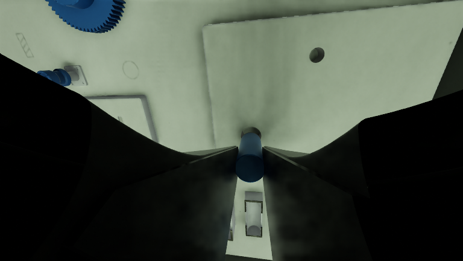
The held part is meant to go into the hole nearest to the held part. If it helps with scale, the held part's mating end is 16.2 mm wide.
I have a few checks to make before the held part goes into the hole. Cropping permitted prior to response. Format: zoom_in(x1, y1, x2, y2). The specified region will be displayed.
zoom_in(210, 110, 310, 210)
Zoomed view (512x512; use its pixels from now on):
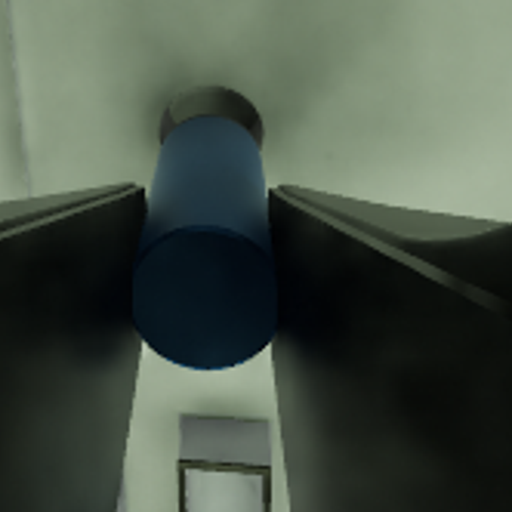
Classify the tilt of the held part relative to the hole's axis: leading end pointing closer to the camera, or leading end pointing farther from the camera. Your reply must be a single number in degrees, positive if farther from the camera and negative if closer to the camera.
12
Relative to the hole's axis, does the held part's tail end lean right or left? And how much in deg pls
1° right
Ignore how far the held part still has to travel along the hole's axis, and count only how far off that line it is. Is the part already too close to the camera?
No
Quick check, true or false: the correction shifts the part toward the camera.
True
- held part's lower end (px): (209, 162)
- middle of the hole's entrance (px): (210, 134)
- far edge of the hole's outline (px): (205, 179)
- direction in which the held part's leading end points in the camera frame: [0.13, -0.22, 0.97]
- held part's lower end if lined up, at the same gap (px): (208, 151)
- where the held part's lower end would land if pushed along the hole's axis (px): (211, 145)
